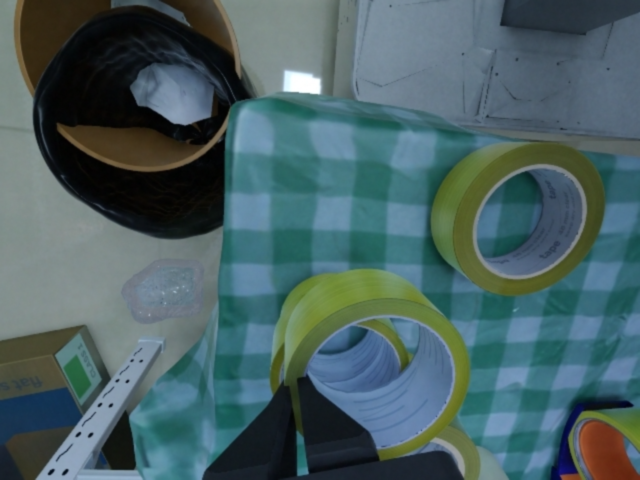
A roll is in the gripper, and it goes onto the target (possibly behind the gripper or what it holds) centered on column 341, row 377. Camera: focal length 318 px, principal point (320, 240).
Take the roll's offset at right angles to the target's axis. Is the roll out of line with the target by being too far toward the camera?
Yes

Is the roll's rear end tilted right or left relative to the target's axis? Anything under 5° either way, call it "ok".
ok

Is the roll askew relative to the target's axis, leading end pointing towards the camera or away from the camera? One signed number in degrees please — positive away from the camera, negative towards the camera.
3

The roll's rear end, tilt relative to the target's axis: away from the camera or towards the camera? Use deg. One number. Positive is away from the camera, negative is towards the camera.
-3
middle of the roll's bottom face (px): (360, 339)
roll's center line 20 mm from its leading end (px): (369, 359)
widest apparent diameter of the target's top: 141 px
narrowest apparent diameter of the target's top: 115 px
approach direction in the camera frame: [-0.09, -0.30, 0.95]
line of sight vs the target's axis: 42°
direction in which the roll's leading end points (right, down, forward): [-0.10, -0.25, 0.96]
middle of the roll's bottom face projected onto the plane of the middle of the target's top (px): (360, 337)
